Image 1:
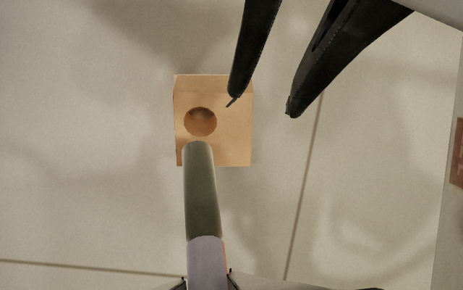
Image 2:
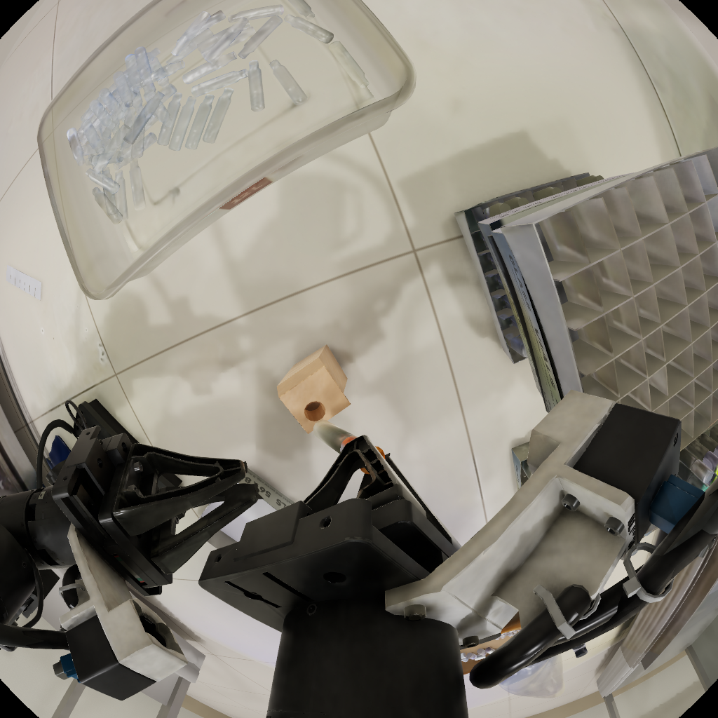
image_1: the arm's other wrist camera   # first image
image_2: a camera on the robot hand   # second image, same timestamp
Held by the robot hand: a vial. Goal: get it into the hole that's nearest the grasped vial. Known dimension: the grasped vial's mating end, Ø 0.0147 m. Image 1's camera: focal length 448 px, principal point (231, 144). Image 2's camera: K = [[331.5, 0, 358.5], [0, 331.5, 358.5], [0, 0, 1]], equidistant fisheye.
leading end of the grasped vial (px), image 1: (196, 150)
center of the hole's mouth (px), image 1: (200, 122)
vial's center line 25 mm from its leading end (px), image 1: (200, 190)
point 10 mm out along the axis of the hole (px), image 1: (199, 130)
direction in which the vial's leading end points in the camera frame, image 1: [-0.12, -0.67, 0.73]
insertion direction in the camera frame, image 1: [-0.02, -0.47, 0.88]
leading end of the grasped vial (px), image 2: (321, 429)
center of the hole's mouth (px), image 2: (314, 411)
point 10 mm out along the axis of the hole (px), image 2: (317, 416)
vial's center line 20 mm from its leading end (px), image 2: (331, 435)
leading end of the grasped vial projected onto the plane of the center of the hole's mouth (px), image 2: (314, 411)
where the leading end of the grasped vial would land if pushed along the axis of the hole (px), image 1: (199, 121)
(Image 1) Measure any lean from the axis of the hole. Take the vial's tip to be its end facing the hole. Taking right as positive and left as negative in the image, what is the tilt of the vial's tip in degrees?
-8°
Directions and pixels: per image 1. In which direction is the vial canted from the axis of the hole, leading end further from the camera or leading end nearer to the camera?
nearer
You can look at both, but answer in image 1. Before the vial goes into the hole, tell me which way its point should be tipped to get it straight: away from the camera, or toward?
Away
